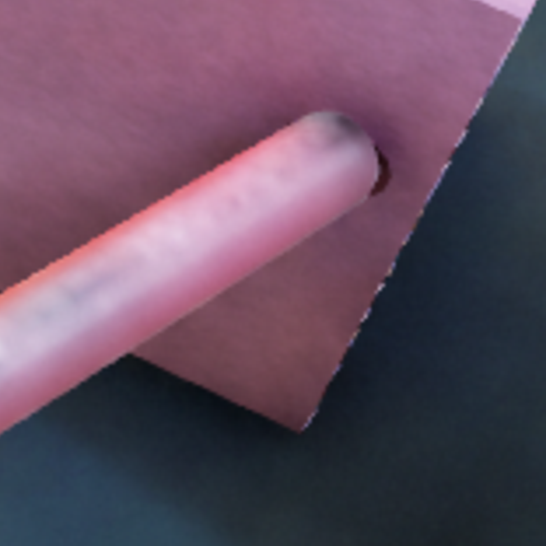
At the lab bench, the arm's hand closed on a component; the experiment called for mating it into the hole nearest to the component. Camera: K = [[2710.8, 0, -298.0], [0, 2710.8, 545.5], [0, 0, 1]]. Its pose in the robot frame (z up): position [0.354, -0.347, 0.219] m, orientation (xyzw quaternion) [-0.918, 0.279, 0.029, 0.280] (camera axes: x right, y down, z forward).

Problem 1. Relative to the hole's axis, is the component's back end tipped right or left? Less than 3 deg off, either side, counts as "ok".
Left
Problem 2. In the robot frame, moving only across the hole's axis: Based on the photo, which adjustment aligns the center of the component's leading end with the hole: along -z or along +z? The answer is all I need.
-z
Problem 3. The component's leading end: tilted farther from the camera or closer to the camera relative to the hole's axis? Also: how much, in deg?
3 deg farther
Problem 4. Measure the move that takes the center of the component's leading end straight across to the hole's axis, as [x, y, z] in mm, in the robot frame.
[-1.2, 1.9, -4.4]
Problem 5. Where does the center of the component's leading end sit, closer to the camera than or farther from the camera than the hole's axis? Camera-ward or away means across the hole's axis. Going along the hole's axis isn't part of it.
Closer
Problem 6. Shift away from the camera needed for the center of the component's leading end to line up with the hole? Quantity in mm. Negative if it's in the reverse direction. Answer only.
+5
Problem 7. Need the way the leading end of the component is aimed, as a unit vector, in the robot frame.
[0.98, 0.10, -0.18]
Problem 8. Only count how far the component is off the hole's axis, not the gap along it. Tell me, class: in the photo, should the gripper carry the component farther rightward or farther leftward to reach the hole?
It should carry it farther leftward.
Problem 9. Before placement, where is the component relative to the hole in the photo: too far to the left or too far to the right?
It's too far to the right.
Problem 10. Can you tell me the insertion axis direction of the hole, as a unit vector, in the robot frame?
[0.86, 0.52, 0.00]
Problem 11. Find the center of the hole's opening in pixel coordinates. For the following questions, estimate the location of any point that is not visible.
[334, 159]
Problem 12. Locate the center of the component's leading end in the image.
[353, 147]
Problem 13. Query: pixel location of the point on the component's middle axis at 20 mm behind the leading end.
[156, 267]
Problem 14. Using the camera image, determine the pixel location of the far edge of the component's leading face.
[338, 173]
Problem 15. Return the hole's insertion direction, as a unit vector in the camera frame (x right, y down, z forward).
[0.47, -0.81, 0.36]
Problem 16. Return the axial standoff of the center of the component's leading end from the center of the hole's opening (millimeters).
2
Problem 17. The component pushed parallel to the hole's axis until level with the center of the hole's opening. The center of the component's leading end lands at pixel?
[360, 132]
